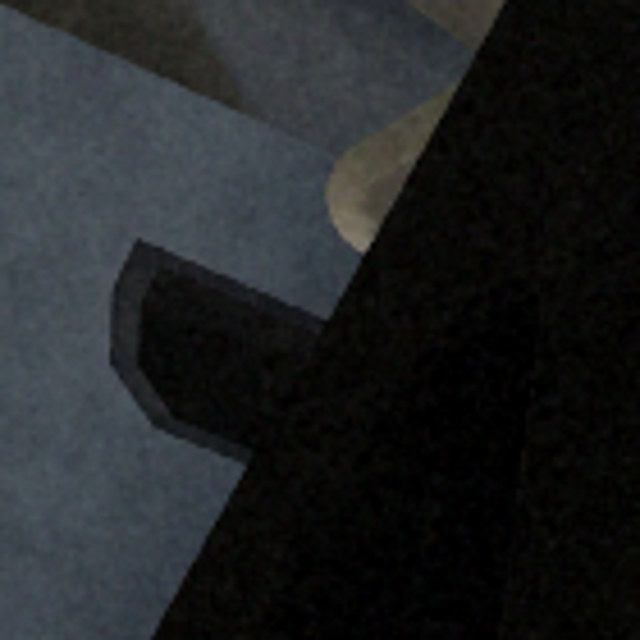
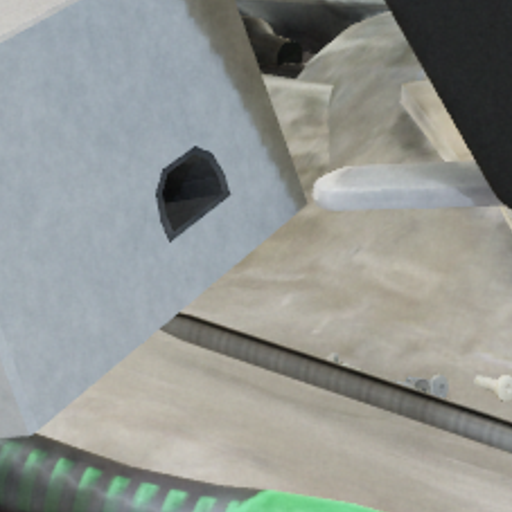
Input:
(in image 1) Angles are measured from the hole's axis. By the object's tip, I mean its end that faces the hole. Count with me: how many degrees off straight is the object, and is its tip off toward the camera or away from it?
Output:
3.7 degrees, toward the camera.

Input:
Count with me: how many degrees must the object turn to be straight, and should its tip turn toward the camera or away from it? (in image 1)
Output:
3.7 degrees, away from the camera.

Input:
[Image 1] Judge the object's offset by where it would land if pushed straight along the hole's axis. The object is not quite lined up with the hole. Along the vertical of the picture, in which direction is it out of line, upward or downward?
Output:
Upward

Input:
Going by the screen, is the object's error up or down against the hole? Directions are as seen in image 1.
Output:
The error is up on the screen.

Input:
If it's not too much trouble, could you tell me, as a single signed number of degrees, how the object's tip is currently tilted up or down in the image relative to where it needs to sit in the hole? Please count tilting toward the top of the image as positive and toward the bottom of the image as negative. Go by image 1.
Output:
-6.0°

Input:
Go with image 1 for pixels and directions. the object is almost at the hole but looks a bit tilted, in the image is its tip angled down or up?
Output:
its tip is angled down.

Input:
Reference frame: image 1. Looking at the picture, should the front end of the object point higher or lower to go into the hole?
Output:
higher
